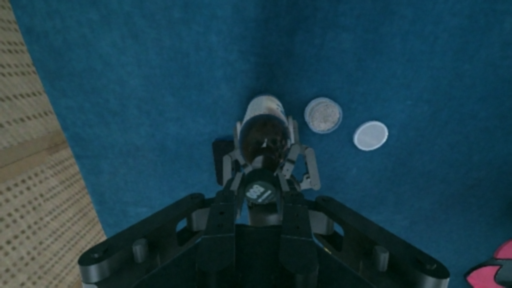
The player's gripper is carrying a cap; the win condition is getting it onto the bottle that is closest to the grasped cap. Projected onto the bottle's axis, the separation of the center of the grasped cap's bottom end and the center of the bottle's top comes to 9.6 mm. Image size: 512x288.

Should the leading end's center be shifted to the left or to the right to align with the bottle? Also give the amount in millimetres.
Right, 3.4 mm

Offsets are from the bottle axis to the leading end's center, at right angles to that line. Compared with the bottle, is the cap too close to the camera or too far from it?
Too far

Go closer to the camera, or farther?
Closer.
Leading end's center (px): (260, 179)
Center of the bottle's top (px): (264, 166)
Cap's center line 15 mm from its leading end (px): (260, 192)
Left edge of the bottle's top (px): (251, 166)
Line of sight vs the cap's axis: 45°
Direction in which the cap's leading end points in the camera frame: [0.04, -0.55, 0.83]
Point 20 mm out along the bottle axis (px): (264, 180)
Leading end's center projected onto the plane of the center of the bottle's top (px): (260, 173)
